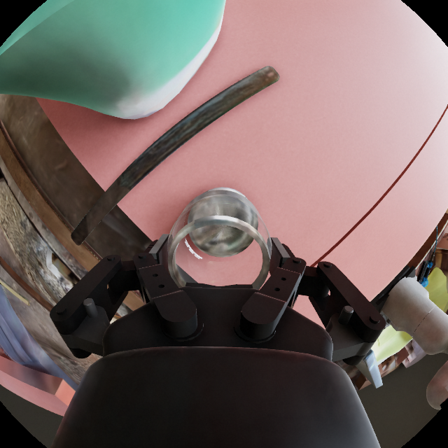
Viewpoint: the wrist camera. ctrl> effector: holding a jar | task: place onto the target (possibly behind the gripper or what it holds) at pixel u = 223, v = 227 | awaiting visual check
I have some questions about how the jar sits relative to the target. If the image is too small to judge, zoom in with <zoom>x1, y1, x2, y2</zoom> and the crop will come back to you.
<zoom>160, 170, 280, 290</zoom>
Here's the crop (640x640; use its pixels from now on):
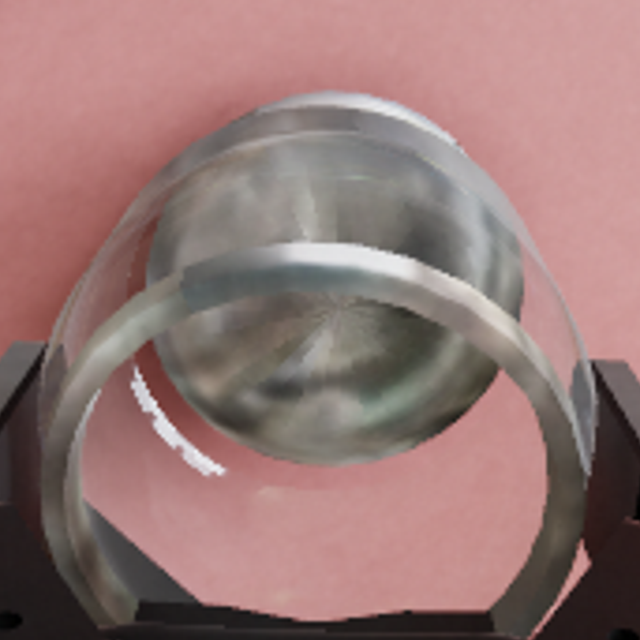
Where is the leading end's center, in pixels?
(322,321)
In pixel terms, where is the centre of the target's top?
(337,307)
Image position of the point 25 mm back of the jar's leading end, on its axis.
(319,385)
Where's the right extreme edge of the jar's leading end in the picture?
(529,293)
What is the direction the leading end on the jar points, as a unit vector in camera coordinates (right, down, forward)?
[0.01, -0.35, 0.94]
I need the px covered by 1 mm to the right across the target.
5.6
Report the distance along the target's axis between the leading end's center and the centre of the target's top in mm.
6.5 mm
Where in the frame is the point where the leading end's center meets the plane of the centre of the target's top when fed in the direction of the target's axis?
(320,308)
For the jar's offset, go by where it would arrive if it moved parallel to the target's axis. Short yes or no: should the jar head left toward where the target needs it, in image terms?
No
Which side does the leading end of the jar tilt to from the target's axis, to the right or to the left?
Right
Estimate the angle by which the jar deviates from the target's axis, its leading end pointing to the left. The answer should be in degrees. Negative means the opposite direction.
-4
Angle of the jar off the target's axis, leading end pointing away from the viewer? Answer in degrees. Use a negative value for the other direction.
-1
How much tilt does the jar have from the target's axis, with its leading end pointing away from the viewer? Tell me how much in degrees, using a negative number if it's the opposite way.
-1
